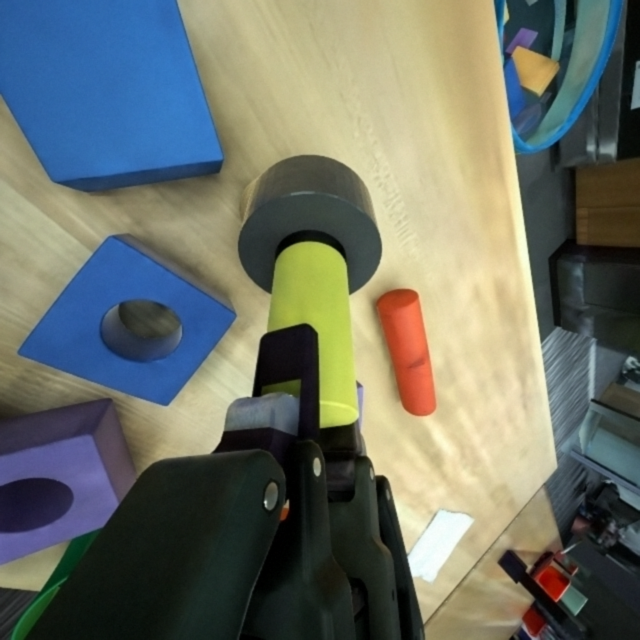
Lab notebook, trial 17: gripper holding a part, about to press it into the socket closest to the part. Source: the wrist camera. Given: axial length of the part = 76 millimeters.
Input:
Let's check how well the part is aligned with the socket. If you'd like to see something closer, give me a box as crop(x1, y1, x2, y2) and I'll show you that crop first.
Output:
crop(230, 170, 390, 330)
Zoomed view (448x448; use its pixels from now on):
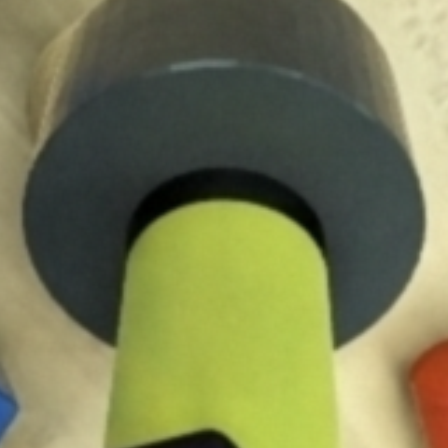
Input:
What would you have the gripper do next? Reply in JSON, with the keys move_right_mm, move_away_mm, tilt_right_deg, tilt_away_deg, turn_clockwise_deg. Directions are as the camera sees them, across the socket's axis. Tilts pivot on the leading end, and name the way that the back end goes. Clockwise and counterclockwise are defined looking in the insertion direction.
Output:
{"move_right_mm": -0.2, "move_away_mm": 0.0, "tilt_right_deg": 0, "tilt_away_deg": -1, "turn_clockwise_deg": 0}
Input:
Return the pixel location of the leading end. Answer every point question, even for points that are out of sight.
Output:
[227, 280]
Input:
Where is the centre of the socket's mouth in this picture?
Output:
[226, 255]
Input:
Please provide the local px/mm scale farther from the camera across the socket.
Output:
3.9
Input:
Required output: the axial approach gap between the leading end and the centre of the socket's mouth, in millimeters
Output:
6.7 mm
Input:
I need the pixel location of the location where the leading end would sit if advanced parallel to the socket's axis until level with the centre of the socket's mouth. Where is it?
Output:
[227, 256]
